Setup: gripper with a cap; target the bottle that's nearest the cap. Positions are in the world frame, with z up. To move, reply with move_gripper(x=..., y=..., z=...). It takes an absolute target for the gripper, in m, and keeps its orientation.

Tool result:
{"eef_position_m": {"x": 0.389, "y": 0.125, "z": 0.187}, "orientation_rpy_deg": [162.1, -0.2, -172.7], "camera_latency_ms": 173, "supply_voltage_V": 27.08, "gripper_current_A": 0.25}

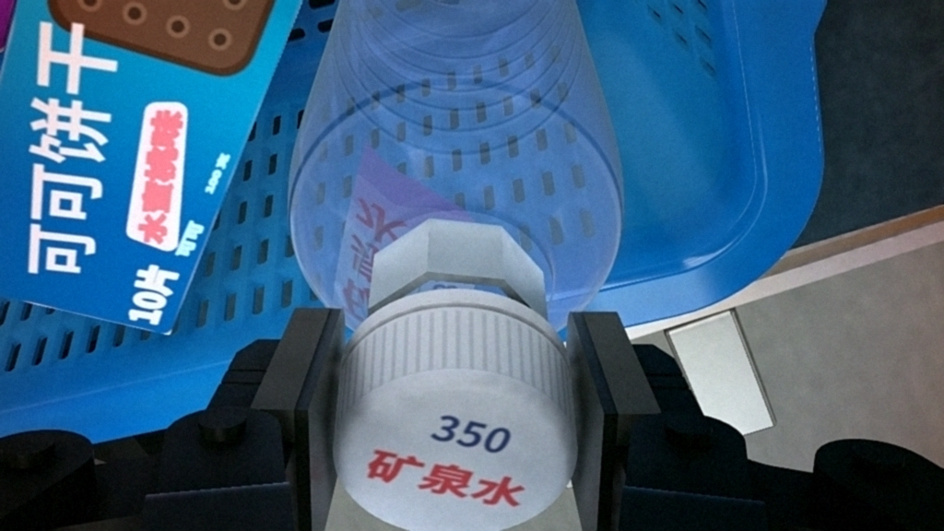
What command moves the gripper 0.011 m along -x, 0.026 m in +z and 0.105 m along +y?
move_gripper(x=0.378, y=0.230, z=0.213)
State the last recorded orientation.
[162.1, -0.2, -172.7]
